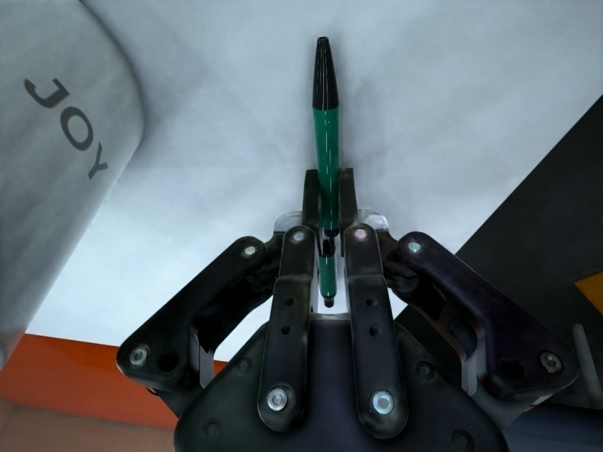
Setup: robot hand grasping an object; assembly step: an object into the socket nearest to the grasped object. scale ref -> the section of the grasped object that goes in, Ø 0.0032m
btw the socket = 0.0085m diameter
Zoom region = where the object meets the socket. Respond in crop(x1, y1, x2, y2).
crop(280, 190, 380, 290)
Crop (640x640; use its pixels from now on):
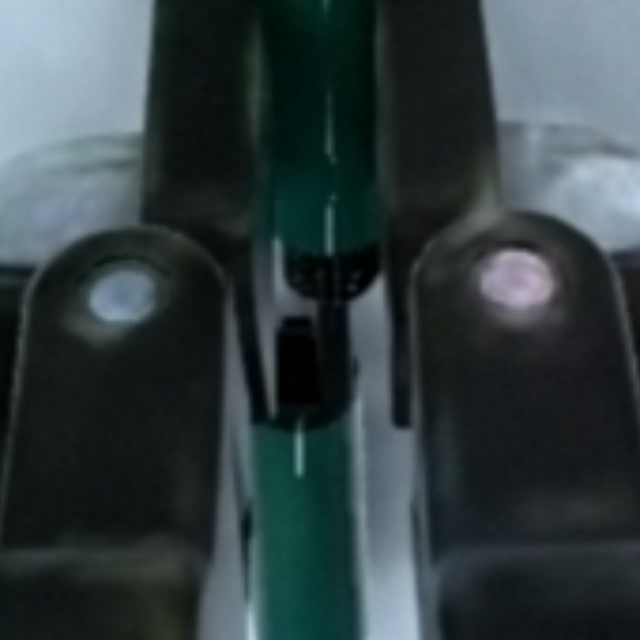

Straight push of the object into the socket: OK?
Not yet. Tilt the object's tail end 4° further from the camera, pivoting on its leading end. Shift the object 3.5 mm to the left and 3.1 mm further from the camera. Then push it straight in.
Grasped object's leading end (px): (336, 388)
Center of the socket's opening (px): (296, 369)
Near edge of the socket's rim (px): (298, 404)
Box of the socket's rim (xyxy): [249, 335, 344, 403]
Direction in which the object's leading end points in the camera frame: [0.10, 0.70, 0.71]

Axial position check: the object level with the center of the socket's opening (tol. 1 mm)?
Yes
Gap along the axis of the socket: 0.6 mm
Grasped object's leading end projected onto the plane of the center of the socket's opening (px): (336, 393)
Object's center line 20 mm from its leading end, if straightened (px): (330, 218)
